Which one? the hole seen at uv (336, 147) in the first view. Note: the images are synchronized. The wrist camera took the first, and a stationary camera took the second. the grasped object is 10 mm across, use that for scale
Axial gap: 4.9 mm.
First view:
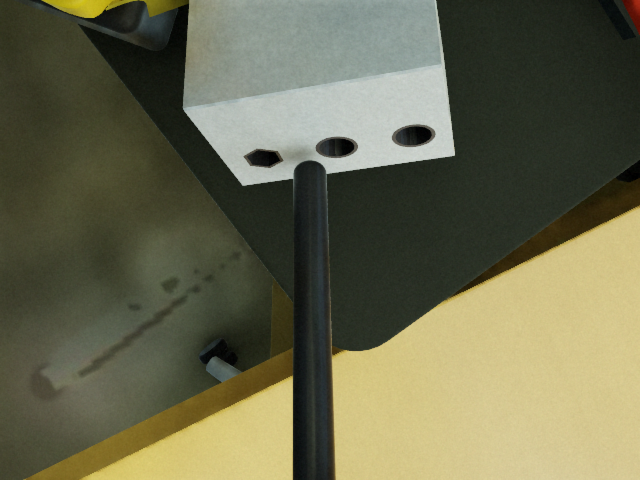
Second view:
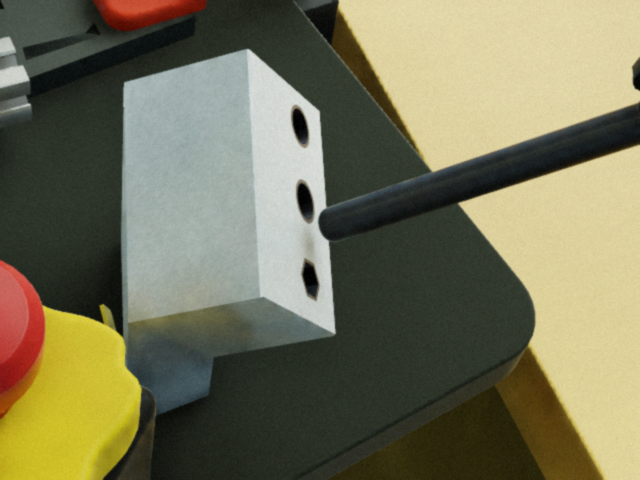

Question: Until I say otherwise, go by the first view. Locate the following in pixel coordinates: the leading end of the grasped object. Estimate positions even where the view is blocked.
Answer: (309, 166)

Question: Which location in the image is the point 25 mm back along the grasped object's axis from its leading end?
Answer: (310, 235)

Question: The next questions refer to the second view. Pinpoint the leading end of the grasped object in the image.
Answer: (323, 227)

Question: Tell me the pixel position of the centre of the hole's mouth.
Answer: (305, 201)

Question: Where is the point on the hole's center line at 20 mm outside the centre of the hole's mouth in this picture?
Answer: (370, 186)

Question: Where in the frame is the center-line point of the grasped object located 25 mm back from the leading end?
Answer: (400, 202)

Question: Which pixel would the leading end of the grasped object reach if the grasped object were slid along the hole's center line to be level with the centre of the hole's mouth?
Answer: (308, 230)

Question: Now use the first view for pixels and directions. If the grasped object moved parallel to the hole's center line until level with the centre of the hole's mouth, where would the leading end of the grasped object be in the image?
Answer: (309, 152)

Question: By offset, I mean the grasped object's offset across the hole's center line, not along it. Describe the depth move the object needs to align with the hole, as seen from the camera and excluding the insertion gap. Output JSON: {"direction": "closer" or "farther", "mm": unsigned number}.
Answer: {"direction": "closer", "mm": 2.5}

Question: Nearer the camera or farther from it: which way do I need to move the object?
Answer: Nearer the camera.

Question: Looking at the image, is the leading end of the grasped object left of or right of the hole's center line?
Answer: left

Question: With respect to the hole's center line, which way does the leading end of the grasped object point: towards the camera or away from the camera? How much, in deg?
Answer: 10 degrees away

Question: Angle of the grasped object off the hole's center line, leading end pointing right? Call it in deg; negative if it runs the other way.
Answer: 0

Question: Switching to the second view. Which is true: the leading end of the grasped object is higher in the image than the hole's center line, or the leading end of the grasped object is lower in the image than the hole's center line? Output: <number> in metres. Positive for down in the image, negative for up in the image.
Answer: 0.0083

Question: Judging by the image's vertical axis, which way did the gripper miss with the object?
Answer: Down
